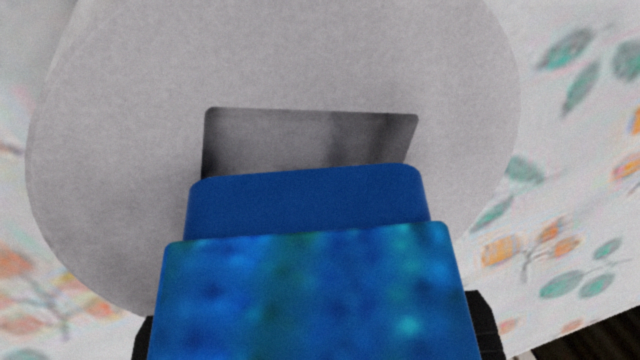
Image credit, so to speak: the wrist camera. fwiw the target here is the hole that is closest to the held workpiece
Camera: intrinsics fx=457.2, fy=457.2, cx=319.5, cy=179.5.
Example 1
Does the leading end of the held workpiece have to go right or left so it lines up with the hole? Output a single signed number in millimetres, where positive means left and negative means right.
-0.6
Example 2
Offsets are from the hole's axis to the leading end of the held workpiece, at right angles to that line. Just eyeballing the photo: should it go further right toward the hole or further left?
It should go further right.
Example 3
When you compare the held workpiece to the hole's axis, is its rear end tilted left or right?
left
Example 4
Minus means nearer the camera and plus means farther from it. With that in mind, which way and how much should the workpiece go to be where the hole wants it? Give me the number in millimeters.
-1.2 mm
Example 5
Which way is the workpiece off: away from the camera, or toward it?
away
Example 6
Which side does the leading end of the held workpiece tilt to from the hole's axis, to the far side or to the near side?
near side
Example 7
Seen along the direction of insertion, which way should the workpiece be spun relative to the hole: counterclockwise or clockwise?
It should be spun clockwise.
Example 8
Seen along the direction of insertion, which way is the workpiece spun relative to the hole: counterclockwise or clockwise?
It's spun counterclockwise.
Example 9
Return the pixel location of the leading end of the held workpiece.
(311, 228)
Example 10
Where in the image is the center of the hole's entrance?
(302, 196)
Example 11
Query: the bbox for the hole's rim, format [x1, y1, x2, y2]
[194, 105, 422, 269]
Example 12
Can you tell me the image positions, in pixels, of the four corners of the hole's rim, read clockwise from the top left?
(204, 105), (422, 114), (365, 256), (194, 269)
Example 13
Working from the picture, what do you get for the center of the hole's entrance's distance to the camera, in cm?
14.1 cm
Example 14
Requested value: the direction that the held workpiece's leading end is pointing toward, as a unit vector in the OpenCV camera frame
[-0.06, -0.81, 0.58]
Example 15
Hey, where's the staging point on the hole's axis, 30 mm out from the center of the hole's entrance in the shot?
(328, 273)
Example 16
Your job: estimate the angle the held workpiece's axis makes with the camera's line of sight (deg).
61 degrees
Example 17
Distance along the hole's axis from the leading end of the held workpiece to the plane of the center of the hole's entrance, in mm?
12.6 mm
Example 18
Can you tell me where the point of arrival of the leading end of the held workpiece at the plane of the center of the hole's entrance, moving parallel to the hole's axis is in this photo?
(301, 199)
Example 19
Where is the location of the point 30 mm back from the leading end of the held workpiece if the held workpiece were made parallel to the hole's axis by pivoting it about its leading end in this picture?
(341, 317)
